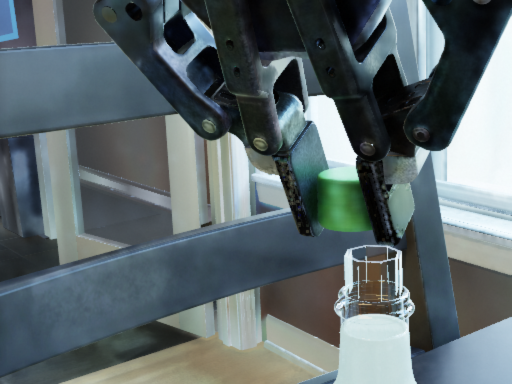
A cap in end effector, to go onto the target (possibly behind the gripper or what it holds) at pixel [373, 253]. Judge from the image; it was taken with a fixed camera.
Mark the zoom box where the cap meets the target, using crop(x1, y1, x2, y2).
crop(280, 120, 460, 300)
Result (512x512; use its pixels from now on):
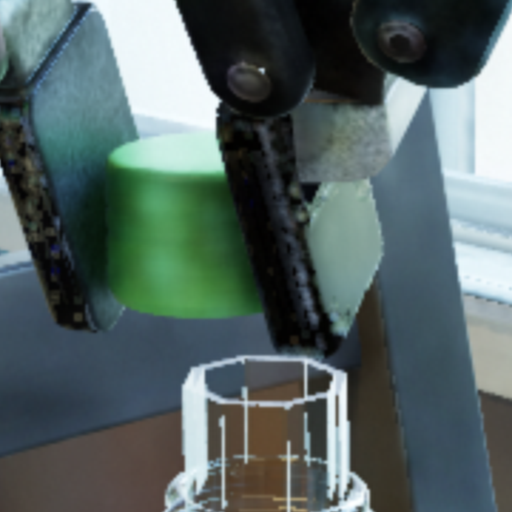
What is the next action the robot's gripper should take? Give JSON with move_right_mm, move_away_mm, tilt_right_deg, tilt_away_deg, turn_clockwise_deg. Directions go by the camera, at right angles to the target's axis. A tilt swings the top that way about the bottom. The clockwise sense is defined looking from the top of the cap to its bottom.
{"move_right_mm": 6.4, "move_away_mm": -5.0, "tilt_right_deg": 1, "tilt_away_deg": 0, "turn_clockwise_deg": 0}
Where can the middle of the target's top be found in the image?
[264, 380]
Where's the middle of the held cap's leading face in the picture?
[210, 289]
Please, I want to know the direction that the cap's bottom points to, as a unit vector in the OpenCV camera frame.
[0.06, 0.97, 0.23]
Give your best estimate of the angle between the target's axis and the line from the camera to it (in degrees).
71.8°
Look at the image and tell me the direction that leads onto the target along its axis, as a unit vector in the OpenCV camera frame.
[0.05, 0.97, 0.23]
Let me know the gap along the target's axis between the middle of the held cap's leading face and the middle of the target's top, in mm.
10 mm
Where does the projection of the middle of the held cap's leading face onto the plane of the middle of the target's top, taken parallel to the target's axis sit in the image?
[212, 368]
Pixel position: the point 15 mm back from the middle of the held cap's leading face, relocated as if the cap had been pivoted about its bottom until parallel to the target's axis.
[207, 172]
